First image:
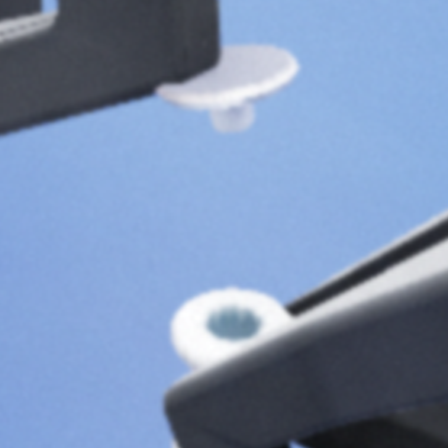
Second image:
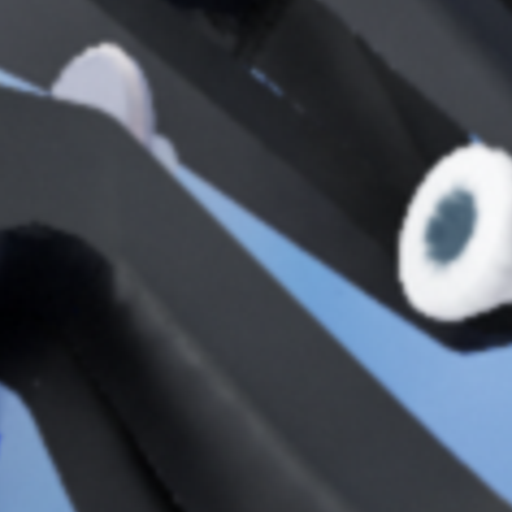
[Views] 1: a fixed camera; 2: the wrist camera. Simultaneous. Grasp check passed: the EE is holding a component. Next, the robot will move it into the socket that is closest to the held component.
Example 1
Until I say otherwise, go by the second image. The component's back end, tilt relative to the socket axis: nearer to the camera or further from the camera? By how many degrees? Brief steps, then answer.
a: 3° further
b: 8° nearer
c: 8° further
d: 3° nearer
If it were straight, the component would be seen about 69° from end-on
It's seen about 61° from end-on
Its back end leans 69 - 61 = 8° nearer to the camera, so its leading end points further from the camera
Final answer: b
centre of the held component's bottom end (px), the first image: (233, 126)
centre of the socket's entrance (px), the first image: (233, 324)
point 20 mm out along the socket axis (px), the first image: (233, 166)
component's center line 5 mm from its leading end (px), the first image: (226, 80)
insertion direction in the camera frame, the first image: [0.05, 0.79, 0.61]
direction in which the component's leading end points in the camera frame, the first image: [0.17, 0.87, 0.47]
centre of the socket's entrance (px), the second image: (451, 227)
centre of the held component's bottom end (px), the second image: (162, 170)
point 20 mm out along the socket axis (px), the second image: (217, 147)
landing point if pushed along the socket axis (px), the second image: (441, 260)
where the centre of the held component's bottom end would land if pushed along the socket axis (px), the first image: (234, 310)
